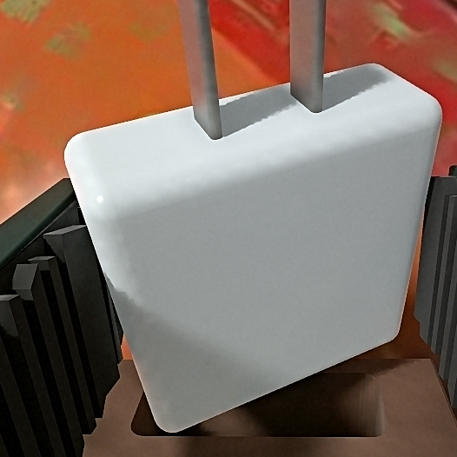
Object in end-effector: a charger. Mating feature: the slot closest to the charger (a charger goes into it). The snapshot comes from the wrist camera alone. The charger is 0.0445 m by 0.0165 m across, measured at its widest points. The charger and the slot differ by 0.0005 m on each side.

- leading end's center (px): (271, 355)
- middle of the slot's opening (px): (259, 402)
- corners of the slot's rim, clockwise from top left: (150, 373), (376, 372), (391, 437), (126, 435)
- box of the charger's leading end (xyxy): [139, 287, 399, 442]
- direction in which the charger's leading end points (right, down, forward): [0.04, 0.73, 0.68]
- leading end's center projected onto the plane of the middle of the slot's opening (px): (273, 402)
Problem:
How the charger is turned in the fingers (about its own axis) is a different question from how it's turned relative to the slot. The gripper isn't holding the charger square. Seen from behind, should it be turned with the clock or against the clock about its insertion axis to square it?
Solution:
It should be turned with the clock.
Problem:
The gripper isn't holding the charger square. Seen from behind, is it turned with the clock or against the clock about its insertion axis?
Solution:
It's turned against the clock.
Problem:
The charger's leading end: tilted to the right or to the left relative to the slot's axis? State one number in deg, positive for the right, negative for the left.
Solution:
1
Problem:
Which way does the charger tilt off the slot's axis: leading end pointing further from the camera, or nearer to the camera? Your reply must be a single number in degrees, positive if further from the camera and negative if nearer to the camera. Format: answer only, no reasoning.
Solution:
16
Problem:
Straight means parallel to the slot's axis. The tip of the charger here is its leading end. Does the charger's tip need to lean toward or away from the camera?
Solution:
It needs to lean toward the camera.
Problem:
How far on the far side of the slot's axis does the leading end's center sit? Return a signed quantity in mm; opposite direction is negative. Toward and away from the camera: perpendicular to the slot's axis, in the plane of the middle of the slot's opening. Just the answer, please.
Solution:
-0.3
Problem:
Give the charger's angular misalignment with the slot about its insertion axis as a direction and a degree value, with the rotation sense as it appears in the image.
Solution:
anticlockwise 27 deg
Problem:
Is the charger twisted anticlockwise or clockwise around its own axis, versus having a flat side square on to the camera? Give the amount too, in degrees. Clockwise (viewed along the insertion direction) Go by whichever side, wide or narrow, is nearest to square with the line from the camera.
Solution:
anticlockwise, 23°
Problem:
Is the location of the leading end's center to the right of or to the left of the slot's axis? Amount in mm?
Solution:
right, 2.5 mm
